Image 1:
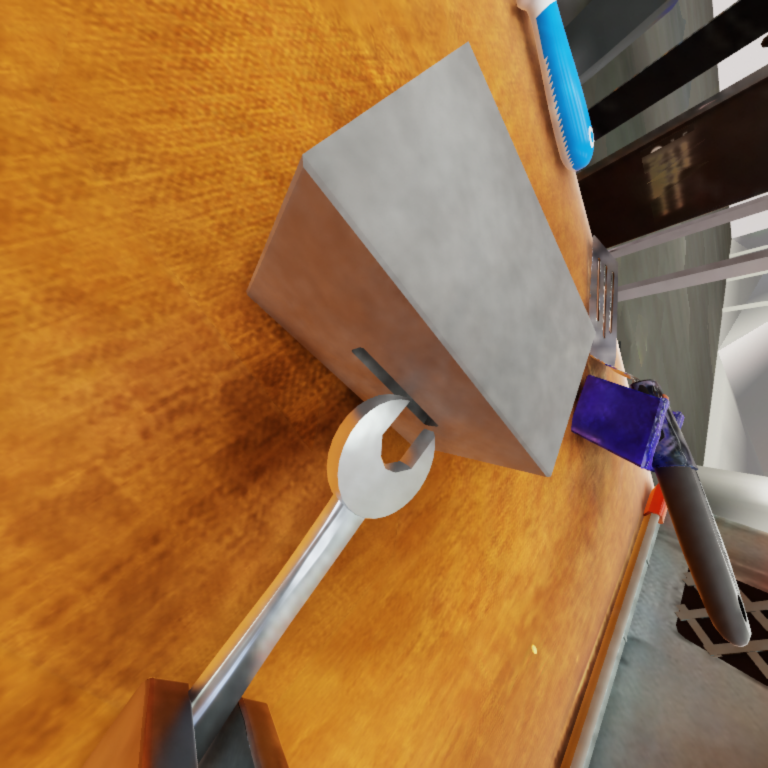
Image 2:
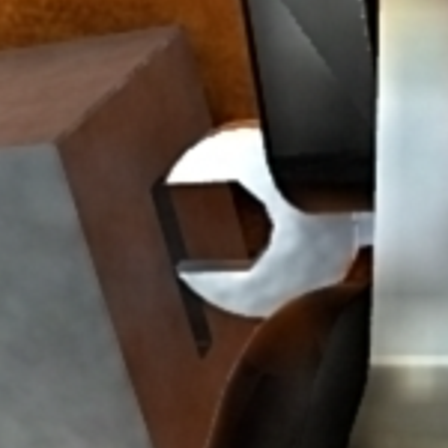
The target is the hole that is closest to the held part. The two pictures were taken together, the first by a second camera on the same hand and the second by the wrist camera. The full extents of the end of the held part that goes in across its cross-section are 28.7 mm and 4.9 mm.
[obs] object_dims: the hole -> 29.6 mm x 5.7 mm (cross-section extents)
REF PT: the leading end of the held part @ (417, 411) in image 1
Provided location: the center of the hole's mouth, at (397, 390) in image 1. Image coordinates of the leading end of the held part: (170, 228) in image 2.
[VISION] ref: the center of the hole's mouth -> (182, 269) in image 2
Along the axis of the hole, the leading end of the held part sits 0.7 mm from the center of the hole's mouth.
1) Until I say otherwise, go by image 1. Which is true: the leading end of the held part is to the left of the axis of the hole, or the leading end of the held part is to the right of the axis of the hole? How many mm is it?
right, 6.9 mm

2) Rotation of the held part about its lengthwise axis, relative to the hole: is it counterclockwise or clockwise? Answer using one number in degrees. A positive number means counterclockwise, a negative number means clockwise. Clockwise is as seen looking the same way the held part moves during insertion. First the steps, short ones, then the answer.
Across its leading end, its midline runs from (401, 390) to (432, 430)
Matched to the hole, that would run from (397, 390) to (436, 431)
So it's rolled about 9° clockwise
Final answer: -9

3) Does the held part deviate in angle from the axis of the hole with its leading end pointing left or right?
right

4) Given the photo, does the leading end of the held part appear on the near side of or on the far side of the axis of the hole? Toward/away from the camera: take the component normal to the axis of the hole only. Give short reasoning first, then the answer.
Image 1: leading end at (417, 411), hole at (397, 390)
Image 2: leading end at (170, 228), hole at (182, 269)
Let g be the gap along the axis, d the offset away from image 1's camera, and s the offset to the right in image 1
s ≈ 6.9 mm
In image 1 it looks 1.6 mm out along the axis: 0.92 g + 0.39 d - 0.02 s = 1.6
In image 2 it looks -6.0 mm across the axis (down is positive): -0.88 d - 0.48 s = -6.0
Solving: g = 0.6 mm, d = 3.1 mm
Final answer: far side

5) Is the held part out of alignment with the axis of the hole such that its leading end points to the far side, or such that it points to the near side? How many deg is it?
near side, 4°
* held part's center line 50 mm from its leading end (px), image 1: (273, 614)
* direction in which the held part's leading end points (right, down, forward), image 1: [0.59, -0.74, 0.31]
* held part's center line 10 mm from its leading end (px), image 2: (237, 222)
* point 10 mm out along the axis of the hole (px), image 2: (246, 265)
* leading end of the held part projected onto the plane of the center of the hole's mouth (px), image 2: (166, 228)
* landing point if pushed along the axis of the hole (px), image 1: (419, 409)
